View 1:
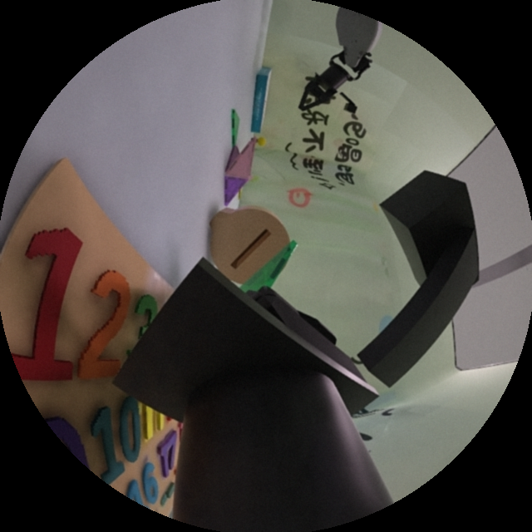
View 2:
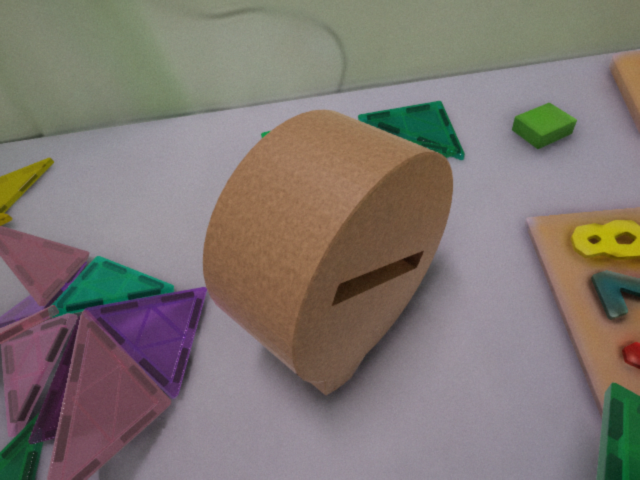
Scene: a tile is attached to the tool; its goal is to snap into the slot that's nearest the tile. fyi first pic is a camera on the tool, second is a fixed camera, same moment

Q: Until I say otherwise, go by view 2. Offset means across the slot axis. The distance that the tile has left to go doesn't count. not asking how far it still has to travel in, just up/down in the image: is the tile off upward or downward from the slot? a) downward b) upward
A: a

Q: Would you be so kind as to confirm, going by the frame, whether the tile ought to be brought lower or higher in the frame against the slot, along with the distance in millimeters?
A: Higher, 8.0 mm

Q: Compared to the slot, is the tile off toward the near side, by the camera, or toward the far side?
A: Toward the near side, 24.5 mm.

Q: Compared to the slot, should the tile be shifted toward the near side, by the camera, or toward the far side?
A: Toward the far side, 24.5 mm.

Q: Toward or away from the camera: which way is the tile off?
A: Toward the camera

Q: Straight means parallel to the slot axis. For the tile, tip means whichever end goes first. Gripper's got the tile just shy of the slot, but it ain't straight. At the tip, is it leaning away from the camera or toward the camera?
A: Toward
